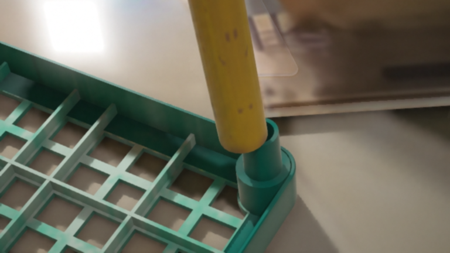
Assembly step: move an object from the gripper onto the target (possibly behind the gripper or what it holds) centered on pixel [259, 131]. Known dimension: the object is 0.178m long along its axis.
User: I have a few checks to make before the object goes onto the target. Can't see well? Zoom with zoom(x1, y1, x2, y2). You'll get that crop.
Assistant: zoom(180, 40, 340, 200)
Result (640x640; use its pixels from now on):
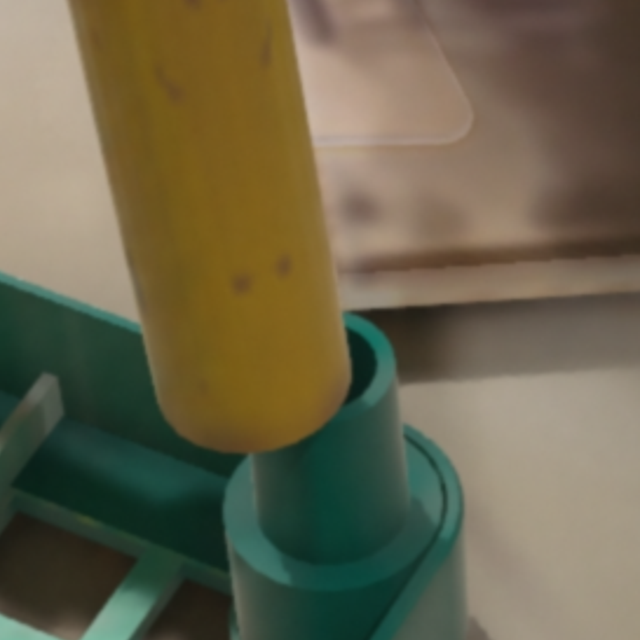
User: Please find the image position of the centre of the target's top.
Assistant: (318, 366)
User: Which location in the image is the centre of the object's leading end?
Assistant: (254, 381)
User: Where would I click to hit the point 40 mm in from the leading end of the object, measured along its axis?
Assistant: (194, 85)
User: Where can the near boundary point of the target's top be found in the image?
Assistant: (325, 425)
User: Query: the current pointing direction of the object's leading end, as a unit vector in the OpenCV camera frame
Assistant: [0.15, 0.69, 0.71]
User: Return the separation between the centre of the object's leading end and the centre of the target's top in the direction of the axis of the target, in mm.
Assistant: 3.1 mm
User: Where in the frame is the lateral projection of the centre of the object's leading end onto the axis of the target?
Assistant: (315, 346)
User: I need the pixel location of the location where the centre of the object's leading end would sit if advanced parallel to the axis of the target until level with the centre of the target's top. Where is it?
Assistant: (256, 401)
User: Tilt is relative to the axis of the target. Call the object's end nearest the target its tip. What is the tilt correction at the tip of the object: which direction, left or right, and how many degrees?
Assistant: Left, 3°
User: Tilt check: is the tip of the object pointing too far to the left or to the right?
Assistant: right
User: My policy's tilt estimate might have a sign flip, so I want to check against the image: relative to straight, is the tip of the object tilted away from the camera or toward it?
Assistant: The tip is tilted toward the camera.
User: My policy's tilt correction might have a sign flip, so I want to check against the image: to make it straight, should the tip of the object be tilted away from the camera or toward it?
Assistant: The tip should be tilted away from the camera.
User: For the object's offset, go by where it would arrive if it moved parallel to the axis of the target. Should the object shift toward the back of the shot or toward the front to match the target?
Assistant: Toward the back
